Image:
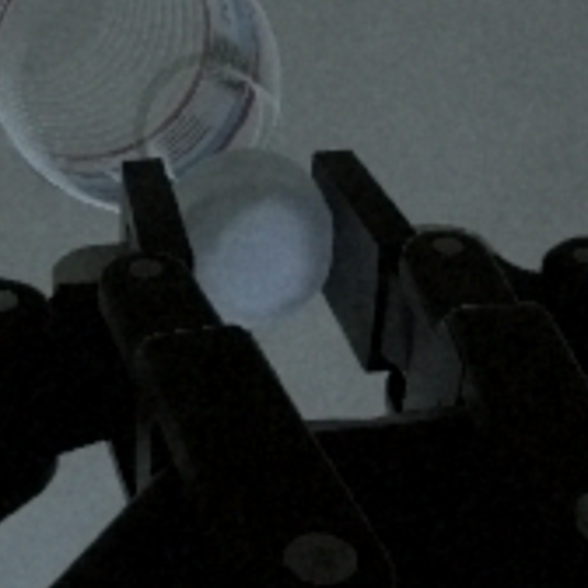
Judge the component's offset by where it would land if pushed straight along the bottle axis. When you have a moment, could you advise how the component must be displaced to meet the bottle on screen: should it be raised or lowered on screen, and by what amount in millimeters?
Raised, 10.8 mm

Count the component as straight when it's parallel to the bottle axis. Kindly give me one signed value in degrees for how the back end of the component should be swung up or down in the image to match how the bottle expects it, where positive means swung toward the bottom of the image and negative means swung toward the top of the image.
-4°

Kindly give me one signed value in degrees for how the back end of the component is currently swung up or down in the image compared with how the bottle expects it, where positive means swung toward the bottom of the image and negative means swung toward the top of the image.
+4°

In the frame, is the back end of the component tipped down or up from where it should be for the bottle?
down

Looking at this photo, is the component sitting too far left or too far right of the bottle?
It's sitting too far left.

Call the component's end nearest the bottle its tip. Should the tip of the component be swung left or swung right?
It should be swung left.
